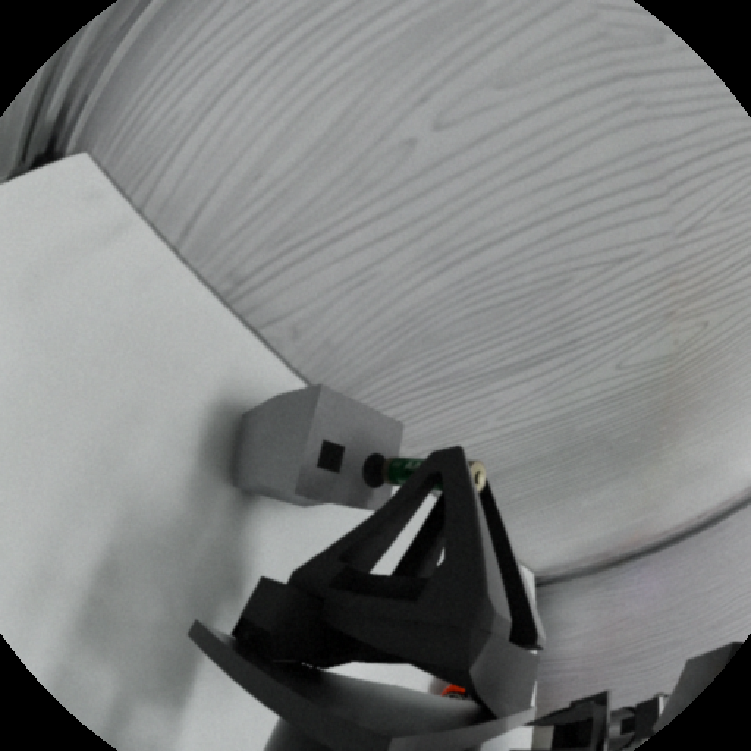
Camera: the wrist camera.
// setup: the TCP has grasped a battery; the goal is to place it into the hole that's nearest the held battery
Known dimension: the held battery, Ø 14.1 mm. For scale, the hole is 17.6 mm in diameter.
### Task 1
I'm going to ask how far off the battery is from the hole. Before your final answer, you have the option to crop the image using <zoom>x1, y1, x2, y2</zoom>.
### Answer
<zoom>320, 400, 470, 550</zoom>
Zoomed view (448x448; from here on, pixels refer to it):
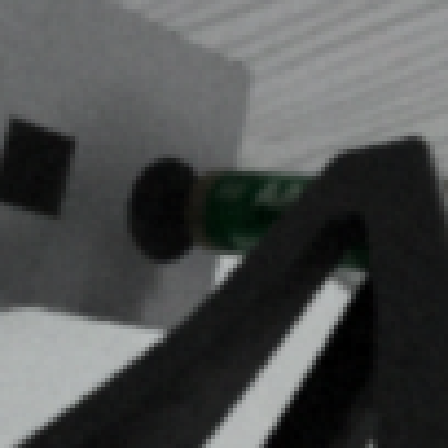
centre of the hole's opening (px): (168, 210)
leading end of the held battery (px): (213, 210)
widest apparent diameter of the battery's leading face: 84 px
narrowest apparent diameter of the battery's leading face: 61 px
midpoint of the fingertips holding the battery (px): (416, 180)
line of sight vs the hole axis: 44°
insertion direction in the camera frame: [-0.69, 0.16, 0.71]
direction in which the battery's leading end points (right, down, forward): [-0.66, 0.14, 0.74]
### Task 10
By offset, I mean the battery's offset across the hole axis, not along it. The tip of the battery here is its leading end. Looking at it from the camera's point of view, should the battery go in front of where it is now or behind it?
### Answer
front
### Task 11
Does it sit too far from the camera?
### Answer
Yes.
